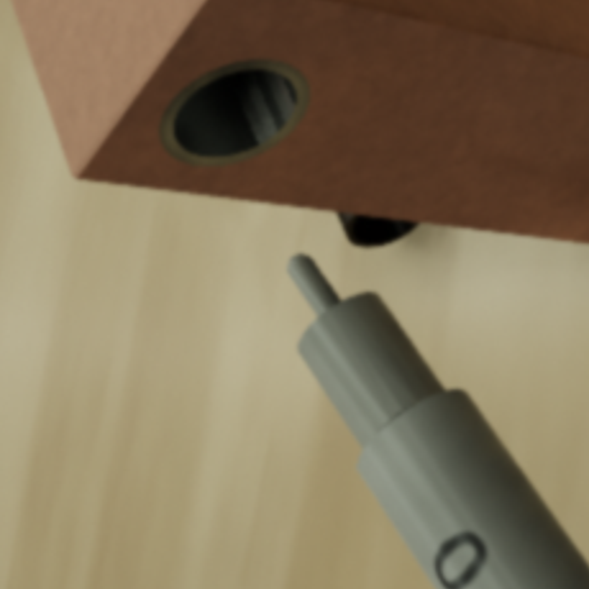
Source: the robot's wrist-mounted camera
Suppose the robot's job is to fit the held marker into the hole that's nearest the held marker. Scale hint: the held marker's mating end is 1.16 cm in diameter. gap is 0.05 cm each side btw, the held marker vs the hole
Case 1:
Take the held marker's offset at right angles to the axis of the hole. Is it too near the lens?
Yes

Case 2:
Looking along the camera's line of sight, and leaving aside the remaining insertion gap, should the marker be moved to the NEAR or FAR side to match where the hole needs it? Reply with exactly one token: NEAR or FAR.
FAR

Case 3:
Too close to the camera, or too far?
Too close.

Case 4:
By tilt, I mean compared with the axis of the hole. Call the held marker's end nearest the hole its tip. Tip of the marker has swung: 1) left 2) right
1

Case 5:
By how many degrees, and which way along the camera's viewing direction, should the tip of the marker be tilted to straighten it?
7° away from the camera
